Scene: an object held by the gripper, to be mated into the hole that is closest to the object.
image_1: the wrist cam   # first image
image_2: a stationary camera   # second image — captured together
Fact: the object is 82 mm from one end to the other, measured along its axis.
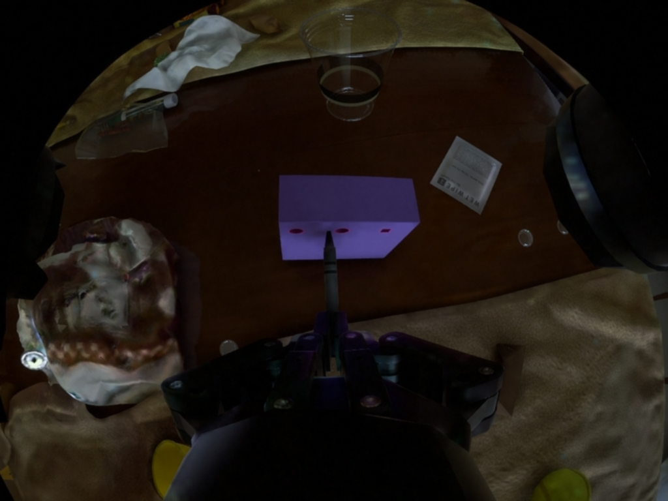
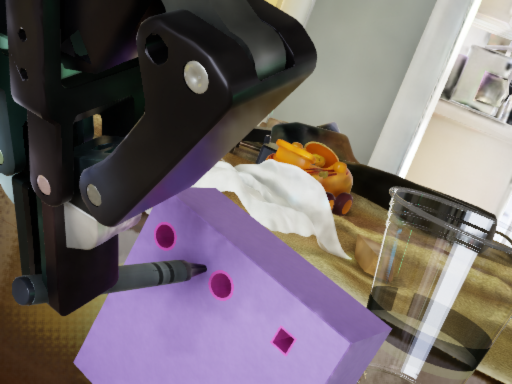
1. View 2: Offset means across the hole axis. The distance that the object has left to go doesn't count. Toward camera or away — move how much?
5.9 mm toward the camera.
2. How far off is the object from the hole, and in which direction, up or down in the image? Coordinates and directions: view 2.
7.0 mm up
